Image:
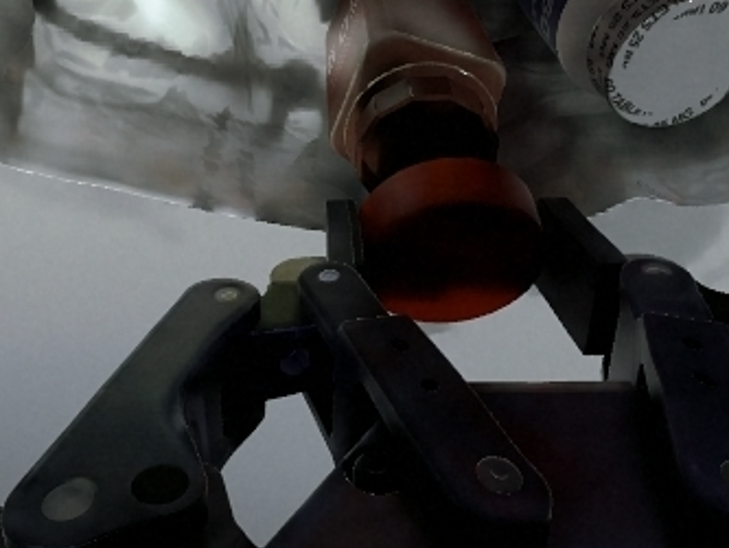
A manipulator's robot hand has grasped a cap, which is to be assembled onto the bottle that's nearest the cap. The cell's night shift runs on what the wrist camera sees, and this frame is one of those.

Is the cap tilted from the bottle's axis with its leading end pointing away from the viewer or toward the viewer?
Toward

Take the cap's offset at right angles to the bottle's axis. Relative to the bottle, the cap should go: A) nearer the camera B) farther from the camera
A

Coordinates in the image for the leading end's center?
x=443, y=225

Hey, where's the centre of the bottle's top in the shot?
x=426, y=159

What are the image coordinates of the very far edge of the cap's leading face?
x=457, y=281

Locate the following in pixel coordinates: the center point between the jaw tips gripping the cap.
x=438, y=230

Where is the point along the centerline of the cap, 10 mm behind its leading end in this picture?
x=449, y=255

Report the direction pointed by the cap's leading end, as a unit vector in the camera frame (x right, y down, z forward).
[0.01, -0.69, 0.72]

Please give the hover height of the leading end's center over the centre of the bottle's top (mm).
19

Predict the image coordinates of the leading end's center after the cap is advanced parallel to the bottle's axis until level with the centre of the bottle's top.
x=432, y=181
